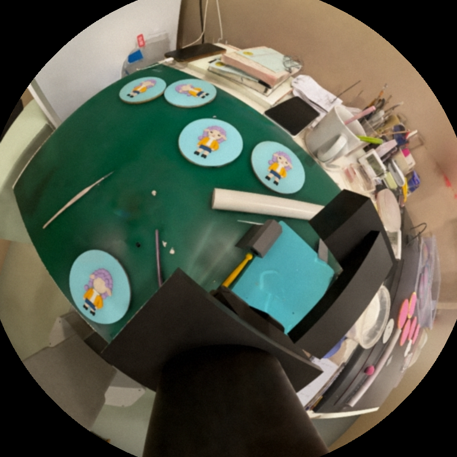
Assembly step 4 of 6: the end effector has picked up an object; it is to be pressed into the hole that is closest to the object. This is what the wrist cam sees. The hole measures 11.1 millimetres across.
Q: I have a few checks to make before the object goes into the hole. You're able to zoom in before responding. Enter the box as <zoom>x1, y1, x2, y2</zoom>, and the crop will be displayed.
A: <zoom>200, 220, 300, 320</zoom>
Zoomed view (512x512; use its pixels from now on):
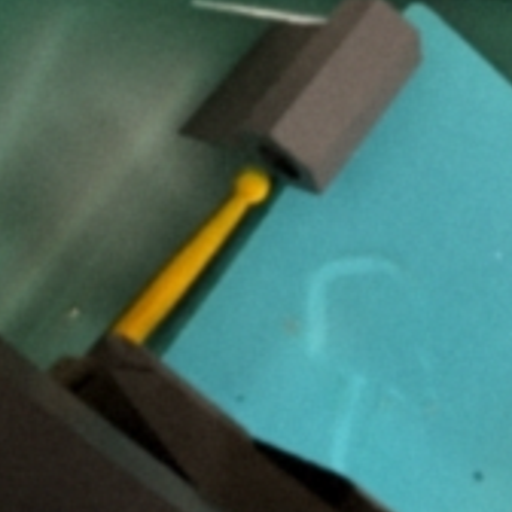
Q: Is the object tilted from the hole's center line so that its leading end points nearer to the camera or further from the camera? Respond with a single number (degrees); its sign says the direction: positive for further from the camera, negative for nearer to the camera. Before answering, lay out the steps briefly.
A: If it were straight, the object would be seen about 75° from end-on
It's seen about 76° from end-on
Its rear end leans 76 - 75 = 1° further from the camera, so its leading end points nearer to the camera
Final answer: -1
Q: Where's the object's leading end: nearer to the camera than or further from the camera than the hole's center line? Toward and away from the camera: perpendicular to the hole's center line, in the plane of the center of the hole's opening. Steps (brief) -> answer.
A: Leading end at [261, 170], hole at [279, 162]
Gap along the axis ≈ 4.8 mm
Pushed straight in, it lands at [276, 152]
Its miss has a component of 6.3 px nearer to the camera
Scale that way ≈ 1.4 px/mm
Offset = 6.3 / 1.4 = 4.5 mm
Final answer: Nearer
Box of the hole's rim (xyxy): [258, 144, 300, 179]
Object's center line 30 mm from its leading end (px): [164, 287]
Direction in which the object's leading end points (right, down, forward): [0.64, -0.72, 0.27]
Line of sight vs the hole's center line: 74°
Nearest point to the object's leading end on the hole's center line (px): [264, 180]
